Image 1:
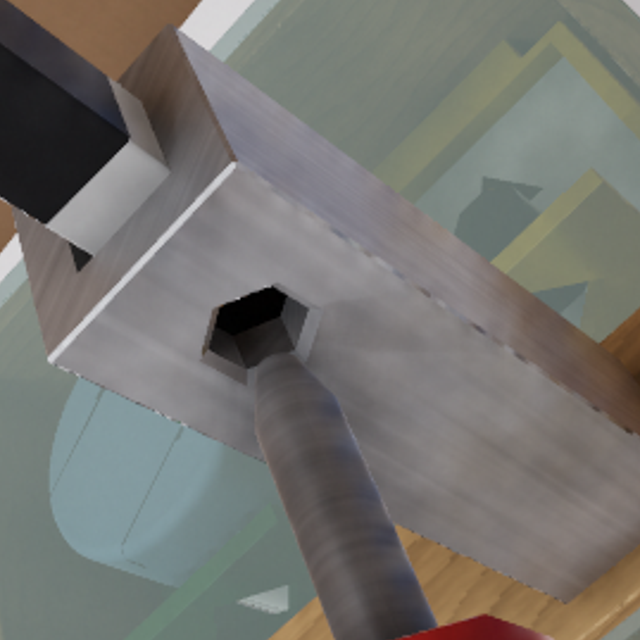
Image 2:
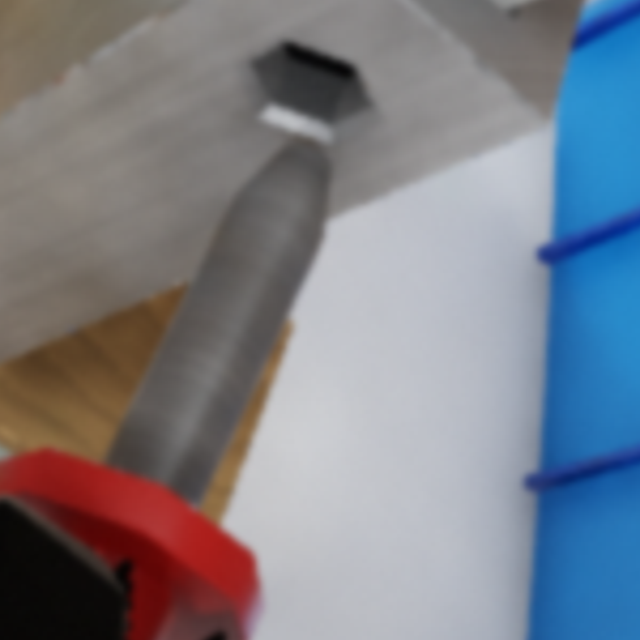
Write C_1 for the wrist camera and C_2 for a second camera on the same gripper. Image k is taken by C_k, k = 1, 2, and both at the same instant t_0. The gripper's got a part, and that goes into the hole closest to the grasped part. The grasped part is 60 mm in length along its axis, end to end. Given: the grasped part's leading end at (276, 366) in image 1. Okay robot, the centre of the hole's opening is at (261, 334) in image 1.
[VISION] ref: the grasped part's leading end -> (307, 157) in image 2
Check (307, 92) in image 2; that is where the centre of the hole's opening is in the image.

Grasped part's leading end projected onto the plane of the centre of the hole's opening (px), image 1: (255, 319)
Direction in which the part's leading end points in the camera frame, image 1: [-0.34, -0.70, 0.63]

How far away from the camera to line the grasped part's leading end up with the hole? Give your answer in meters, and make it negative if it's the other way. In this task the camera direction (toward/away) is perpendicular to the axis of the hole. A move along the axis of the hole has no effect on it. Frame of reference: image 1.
0.002

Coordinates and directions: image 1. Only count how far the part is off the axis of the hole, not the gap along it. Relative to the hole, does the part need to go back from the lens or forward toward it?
Back from the lens, 2 mm.

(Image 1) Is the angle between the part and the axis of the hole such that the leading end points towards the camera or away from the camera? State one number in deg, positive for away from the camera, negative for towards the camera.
-4.5

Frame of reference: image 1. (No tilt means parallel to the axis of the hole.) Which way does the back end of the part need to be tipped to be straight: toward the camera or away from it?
The back end needs to be tipped toward the camera.
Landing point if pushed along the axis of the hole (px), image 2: (331, 93)
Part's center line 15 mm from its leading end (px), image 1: (345, 535)
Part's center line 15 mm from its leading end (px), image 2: (212, 355)
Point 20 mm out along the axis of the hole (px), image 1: (347, 535)
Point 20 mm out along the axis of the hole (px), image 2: (208, 352)
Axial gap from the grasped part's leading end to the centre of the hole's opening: 0.005 m

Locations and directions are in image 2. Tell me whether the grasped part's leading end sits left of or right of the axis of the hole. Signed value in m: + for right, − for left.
0.001

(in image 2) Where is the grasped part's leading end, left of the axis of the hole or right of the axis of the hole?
Right
